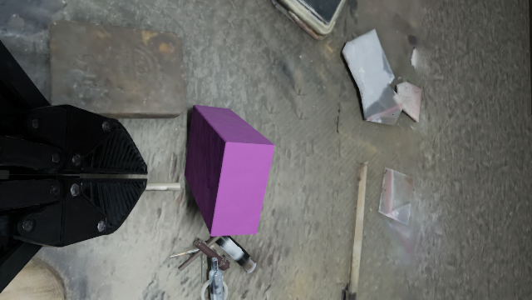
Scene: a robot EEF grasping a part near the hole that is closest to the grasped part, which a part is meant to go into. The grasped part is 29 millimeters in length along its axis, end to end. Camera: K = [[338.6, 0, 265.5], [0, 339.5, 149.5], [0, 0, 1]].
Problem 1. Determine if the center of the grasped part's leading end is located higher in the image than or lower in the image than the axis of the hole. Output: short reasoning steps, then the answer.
Leading end at [180, 186], hole at [208, 182]
Gap along the axis ≈ 16.6 mm
Pushed straight in, it lands at [208, 186]
Its miss has a component of 4.0 px down in the image
Scale that way ≈ 1.69 px/mm
Offset = 4.0 / 1.69 = 2.4 mm
Final answer: lower

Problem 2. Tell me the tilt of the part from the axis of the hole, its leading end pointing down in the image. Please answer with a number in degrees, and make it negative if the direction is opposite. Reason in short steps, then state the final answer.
Leading end at [180, 186]
10 mm back along its center line: [162, 186]
If it were straight, that would be at [162, 186]
The difference has a component of 0.4 px down in the image
At about 1.79 px/mm, that's 0.4 / 1.79 = 0.2 mm
Its tail end leans asin(0.2 / 10) = 1° that way, so its leading end points up in the image
Final answer: -1
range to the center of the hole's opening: 20.6 cm
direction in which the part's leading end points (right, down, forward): [0.97, 0.02, 0.24]
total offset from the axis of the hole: 2.4 mm
